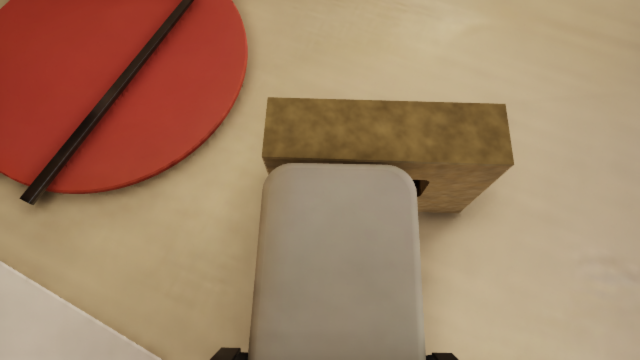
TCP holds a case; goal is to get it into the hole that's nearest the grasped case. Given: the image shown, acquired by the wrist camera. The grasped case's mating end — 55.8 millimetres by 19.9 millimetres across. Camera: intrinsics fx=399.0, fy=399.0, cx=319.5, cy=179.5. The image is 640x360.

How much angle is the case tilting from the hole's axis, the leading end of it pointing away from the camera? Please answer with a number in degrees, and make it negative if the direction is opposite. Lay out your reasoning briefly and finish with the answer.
If it were straight, the case would be seen about 68° from end-on
It's seen about 68° from end-on
Its tail end leans 68 - 68 = 0°
Final answer: 0
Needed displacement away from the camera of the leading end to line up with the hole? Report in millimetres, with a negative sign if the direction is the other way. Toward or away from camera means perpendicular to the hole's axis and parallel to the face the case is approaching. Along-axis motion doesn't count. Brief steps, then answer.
Leading end at (339, 171), hole at (359, 187)
Gap along the axis ≈ 3.5 mm
Pushed straight in, it lands at (339, 163)
Its miss has a component of 23.4 px closer to the camera
Scale that way ≈ 0.87 px/mm
Offset = 23.4 / 0.87 = 26.9 mm
Final answer: +26.9
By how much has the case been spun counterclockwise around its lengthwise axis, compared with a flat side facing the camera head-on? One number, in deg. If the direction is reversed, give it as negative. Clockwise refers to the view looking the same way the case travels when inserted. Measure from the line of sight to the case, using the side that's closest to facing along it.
-1
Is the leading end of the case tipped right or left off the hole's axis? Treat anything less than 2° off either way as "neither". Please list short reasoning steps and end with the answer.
Leading end at (339, 171)
50 mm back along its center line: (336, 306)
If it were straight, that would be at (335, 306)
The difference has a component of 1.0 px right
At about 2.91 px/mm, that's 1.0 / 2.91 = 0.3 mm
Its tail end leans asin(0.3 / 50) = 0° that way
Final answer: neither
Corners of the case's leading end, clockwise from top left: (278, 160), (401, 162), (394, 181), (284, 178)
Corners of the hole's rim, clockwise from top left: (293, 175), (431, 180), (419, 197), (296, 193)
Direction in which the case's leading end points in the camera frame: [0.03, -0.94, 0.35]
